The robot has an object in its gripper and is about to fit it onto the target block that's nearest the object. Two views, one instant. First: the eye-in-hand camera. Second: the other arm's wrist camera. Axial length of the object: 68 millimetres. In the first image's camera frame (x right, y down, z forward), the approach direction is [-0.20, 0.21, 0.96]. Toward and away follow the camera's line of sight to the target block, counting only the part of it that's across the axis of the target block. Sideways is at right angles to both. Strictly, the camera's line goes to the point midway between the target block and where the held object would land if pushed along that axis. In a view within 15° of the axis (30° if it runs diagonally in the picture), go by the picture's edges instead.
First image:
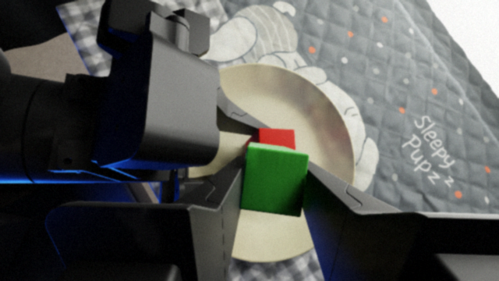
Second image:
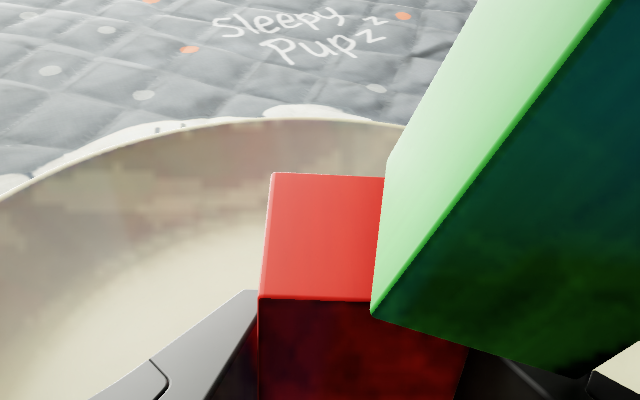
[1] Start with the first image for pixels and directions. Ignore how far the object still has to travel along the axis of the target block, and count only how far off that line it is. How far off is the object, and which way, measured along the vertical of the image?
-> 6.4 mm toward the bottom
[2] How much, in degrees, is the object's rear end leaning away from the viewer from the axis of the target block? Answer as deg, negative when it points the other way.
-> -17
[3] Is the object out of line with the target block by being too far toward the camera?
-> Yes
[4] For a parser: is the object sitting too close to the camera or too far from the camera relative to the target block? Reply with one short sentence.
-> It is too close to the camera.
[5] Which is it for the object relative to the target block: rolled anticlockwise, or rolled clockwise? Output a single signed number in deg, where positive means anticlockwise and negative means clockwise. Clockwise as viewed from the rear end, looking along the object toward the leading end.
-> -7
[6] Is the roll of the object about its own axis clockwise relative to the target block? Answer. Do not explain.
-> yes
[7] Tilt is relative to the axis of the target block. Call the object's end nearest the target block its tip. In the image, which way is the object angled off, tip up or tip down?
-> Tip up
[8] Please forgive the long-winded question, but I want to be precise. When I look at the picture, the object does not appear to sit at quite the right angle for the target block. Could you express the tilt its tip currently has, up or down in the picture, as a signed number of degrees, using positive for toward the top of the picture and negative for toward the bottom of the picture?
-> +7°
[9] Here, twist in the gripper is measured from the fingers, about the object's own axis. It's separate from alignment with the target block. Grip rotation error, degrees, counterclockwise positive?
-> -6°
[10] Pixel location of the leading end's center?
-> [265, 162]
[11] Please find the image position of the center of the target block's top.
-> [277, 147]
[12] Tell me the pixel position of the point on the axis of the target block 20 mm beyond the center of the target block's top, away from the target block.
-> [287, 142]
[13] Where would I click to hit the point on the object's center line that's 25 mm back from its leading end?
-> [267, 167]
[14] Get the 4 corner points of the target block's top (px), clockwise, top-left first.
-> [258, 127], [294, 128], [297, 166], [259, 166]
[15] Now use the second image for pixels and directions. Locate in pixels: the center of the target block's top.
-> [364, 228]
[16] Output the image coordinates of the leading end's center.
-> [472, 261]
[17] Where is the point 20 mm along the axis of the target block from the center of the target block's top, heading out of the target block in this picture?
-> [380, 119]
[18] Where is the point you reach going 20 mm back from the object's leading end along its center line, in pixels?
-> [558, 166]
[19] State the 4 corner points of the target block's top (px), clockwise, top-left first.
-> [270, 167], [446, 176], [486, 308], [255, 298]
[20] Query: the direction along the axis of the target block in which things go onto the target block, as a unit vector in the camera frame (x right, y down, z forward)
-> [-0.07, 0.79, 0.61]
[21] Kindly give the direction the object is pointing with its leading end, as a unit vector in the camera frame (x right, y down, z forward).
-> [-0.30, 0.61, 0.73]
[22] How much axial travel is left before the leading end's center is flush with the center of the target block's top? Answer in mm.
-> 6.1 mm
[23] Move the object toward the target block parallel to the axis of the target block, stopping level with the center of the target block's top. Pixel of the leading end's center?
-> [463, 292]
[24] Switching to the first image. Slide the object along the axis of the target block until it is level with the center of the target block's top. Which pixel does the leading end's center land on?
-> [262, 163]
